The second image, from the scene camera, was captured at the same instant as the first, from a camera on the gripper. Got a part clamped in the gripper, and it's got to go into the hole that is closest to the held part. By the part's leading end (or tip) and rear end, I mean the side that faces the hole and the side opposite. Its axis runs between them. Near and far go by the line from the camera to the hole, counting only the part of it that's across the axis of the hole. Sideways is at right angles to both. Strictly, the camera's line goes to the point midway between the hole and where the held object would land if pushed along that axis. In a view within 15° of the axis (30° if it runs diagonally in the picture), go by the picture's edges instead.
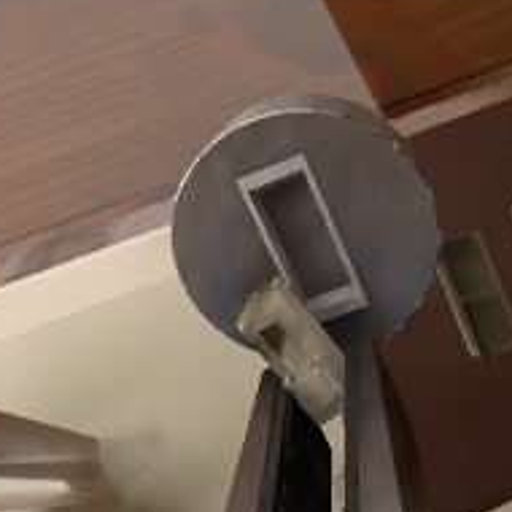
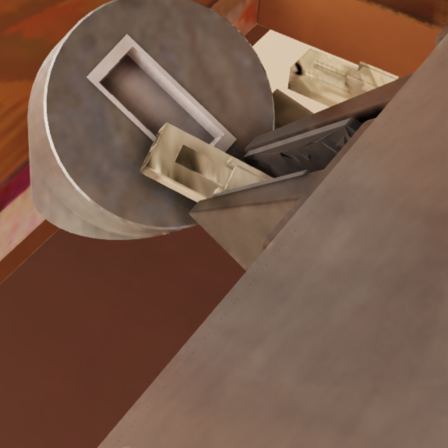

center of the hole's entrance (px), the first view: [304, 244]
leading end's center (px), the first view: [301, 341]
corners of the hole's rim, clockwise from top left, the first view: [247, 191], [302, 169], [358, 295], [305, 314]
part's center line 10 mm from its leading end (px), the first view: [296, 364]
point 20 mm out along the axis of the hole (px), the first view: [297, 286]
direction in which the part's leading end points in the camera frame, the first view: [0.09, -0.23, 0.97]
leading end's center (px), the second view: [205, 179]
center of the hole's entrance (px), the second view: [162, 108]
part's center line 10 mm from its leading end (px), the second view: [217, 171]
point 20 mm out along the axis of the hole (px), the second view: [189, 91]
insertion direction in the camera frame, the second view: [-0.20, 0.21, 0.96]
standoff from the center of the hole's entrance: 6.5 mm
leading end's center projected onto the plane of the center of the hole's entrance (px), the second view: [195, 183]
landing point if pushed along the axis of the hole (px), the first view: [303, 326]
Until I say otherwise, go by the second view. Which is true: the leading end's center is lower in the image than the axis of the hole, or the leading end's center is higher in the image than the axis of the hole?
lower
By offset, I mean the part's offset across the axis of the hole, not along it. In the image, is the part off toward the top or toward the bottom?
Bottom
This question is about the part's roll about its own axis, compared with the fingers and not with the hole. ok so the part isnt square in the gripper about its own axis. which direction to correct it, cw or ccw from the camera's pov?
cw
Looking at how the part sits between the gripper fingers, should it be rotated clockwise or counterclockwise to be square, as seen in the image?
Clockwise
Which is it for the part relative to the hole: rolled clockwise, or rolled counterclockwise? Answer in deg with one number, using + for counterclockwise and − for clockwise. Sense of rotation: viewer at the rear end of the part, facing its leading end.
15.6
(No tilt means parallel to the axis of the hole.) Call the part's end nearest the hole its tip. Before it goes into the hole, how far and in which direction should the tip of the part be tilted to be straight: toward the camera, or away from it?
1.9° toward the camera
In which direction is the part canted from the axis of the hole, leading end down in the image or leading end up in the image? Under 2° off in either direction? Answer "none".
down
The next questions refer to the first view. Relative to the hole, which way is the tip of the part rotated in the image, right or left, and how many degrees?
Right, 2.6 degrees
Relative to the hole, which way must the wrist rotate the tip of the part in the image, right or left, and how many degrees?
Left, 2.6 degrees
